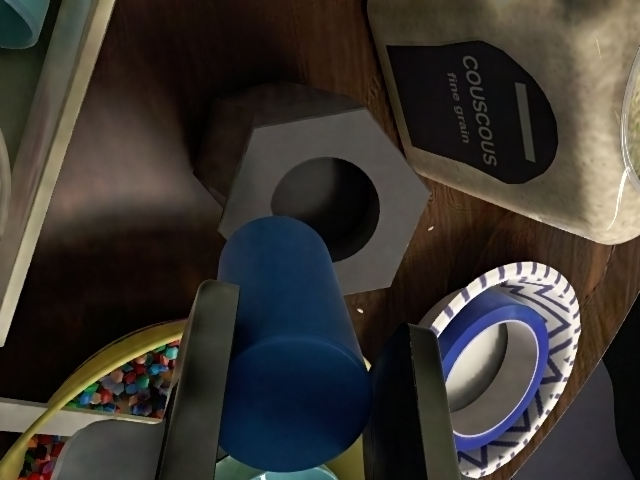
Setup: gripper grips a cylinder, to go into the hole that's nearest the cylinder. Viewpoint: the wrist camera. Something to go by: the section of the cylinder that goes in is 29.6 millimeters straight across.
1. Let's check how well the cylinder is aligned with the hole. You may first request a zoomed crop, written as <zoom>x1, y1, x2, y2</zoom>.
<zoom>50, 100, 430, 480</zoom>
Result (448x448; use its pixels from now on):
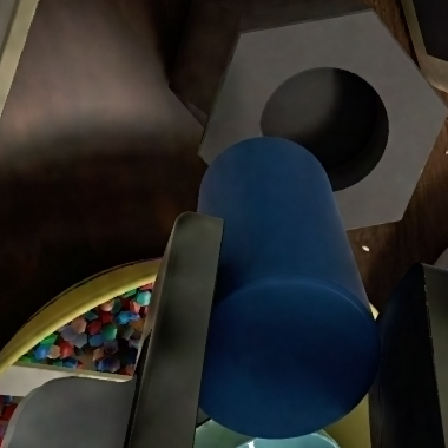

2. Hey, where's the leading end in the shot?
(265, 197)

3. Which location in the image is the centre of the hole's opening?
(324, 131)

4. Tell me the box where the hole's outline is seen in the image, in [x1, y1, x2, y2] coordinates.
[259, 67, 388, 192]

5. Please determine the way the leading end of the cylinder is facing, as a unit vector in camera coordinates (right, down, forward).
[-0.11, -0.37, 0.92]

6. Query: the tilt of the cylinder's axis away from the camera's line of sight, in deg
24°

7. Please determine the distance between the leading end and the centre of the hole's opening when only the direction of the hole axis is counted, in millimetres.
29.8 mm

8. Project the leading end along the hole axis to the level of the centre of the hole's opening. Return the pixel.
(264, 157)

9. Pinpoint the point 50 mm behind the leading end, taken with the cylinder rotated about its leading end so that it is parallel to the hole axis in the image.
(268, 309)

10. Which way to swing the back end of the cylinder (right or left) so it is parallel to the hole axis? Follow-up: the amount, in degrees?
left, 1°

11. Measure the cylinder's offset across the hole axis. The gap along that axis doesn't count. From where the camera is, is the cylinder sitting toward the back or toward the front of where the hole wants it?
back

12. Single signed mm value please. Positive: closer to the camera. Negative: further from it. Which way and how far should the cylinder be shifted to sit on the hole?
4.1

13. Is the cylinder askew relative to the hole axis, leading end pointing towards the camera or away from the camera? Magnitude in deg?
towards, 3°

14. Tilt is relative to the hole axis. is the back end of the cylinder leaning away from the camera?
yes

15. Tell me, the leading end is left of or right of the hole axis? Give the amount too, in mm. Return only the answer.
left, 17.0 mm

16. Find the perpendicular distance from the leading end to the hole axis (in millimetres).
17.4 mm
